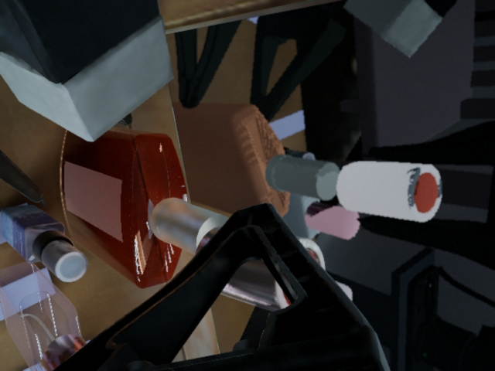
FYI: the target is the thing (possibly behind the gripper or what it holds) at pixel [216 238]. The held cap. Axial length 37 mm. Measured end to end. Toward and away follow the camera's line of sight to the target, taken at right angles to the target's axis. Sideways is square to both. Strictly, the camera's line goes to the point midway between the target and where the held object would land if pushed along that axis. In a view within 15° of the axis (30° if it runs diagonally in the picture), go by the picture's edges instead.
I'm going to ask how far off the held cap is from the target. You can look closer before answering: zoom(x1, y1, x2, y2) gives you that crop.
zoom(140, 160, 300, 320)
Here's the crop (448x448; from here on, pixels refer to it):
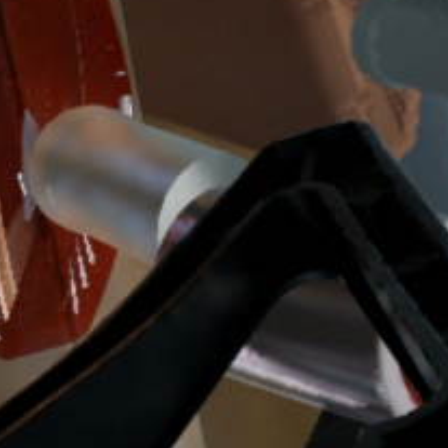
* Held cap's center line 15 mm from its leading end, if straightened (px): x=305, y=314
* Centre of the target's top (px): x=213, y=219
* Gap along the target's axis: 9.1 mm

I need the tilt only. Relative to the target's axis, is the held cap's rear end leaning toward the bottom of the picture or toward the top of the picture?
Up

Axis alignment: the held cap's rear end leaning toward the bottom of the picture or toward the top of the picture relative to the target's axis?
Up
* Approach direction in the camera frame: [-0.66, -0.17, 0.73]
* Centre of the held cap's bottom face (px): x=225, y=275

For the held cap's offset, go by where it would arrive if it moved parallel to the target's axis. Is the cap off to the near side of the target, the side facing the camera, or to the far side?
near

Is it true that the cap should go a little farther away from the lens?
Yes
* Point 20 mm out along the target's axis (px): x=315, y=263
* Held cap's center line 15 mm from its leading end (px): x=309, y=295
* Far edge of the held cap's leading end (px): x=285, y=301
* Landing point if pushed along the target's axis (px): x=182, y=254
